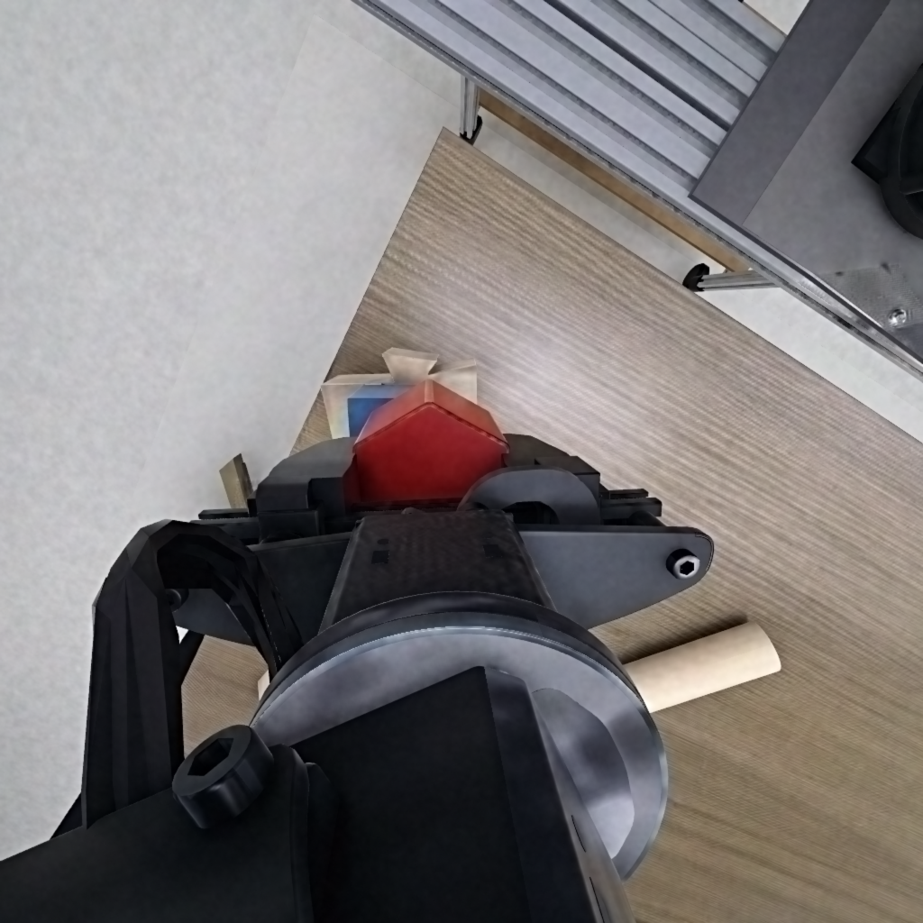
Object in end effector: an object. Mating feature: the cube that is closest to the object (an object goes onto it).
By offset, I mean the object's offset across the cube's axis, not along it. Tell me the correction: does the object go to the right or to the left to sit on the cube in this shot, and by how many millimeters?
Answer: To the left, 12.1 millimeters
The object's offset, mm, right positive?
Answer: 12.1 mm
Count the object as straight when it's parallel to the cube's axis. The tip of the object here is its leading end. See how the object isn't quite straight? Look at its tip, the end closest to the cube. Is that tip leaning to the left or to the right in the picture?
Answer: Left
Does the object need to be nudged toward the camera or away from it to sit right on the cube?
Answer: Away from it
